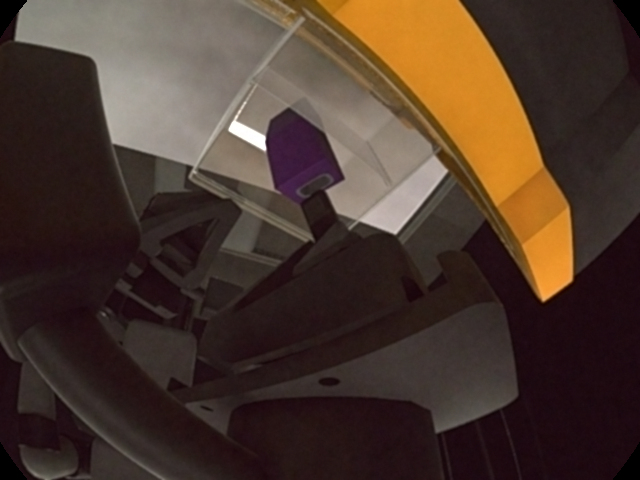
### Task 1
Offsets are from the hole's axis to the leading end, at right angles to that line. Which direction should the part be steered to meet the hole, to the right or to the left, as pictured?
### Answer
It should be steered to the right.
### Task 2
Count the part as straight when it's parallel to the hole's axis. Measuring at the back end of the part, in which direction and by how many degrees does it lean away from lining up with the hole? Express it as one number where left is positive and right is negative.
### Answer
-5°
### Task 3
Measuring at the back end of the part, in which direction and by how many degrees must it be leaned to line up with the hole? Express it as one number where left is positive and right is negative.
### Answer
+5°
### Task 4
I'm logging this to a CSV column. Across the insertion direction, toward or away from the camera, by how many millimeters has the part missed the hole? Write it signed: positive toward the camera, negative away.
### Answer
-2.5
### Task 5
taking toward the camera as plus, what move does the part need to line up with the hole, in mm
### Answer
+2.5 mm
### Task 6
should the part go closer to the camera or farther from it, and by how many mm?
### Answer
closer to the camera, 2.5 mm
